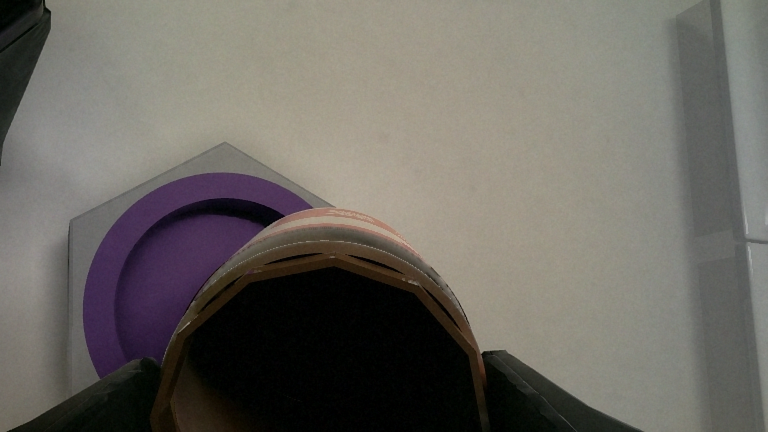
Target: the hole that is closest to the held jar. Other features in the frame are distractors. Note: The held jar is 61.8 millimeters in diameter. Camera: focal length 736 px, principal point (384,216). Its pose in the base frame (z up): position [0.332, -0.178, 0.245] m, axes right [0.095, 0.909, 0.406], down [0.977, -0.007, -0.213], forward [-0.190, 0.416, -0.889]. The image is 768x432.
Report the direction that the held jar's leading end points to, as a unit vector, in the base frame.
[-0.26, 0.36, -0.90]
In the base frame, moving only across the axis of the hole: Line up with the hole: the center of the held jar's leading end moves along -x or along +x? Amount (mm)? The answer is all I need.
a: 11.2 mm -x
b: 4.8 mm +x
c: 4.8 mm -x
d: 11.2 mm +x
c
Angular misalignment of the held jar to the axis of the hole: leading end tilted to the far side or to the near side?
Far side
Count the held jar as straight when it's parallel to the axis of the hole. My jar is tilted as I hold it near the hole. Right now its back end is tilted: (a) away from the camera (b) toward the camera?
b
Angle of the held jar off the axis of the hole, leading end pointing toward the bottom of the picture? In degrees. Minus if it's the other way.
-9
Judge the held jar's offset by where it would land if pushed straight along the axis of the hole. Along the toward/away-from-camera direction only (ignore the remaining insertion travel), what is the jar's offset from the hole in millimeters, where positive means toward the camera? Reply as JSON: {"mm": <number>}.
{"mm": -23.2}
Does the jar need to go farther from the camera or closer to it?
Closer to the camera, by 23.2 mm.
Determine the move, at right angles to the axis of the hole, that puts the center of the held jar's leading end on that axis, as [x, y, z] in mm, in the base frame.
[-4.8, -25.5, 0.0]
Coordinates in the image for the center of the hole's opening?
(231,305)
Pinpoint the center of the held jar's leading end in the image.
(329,311)
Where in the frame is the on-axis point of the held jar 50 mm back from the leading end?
(327,354)
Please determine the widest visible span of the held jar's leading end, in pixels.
200 px
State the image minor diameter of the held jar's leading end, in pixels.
195 px
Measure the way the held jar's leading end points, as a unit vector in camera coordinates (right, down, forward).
[-0.06, -0.07, 1.00]
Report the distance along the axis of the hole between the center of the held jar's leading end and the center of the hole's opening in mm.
Unclear when looking along the axis: roughly 8 to 32 mm. A look from the side would settle it.
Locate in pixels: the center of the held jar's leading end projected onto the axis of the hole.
(242,299)
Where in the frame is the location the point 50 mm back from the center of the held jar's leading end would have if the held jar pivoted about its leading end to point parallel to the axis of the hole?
(402,290)
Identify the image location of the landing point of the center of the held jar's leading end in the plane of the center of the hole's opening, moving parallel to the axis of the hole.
(313,316)
